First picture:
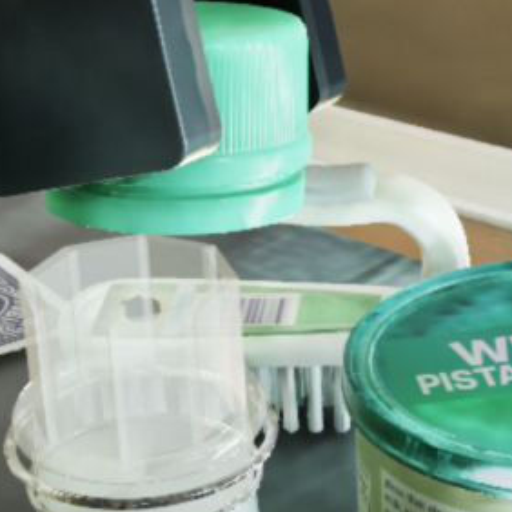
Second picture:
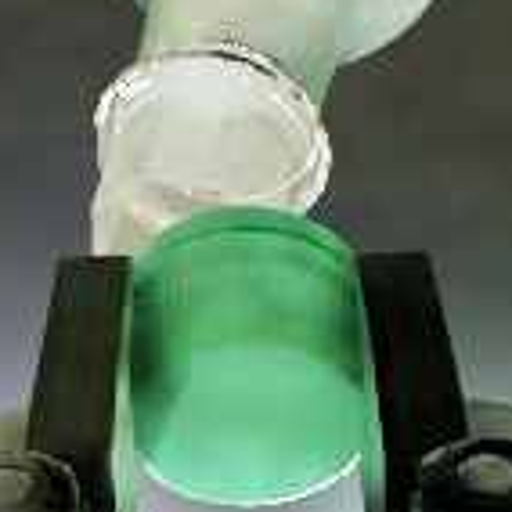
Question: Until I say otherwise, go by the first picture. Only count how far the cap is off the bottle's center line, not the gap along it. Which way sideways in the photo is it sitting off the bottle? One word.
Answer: right

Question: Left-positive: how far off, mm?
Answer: -5.1 mm

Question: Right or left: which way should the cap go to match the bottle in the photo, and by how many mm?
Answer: Left, 5.1 mm

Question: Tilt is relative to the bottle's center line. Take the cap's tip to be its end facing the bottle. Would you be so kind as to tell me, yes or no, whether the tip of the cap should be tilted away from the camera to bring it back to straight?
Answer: Yes

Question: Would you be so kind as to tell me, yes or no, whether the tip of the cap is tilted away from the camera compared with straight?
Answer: No

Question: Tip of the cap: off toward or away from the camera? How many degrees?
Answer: Toward, 9.0°

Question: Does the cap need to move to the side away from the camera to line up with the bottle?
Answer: No

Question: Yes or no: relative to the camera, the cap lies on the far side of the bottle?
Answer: Yes

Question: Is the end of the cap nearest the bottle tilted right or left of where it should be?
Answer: left
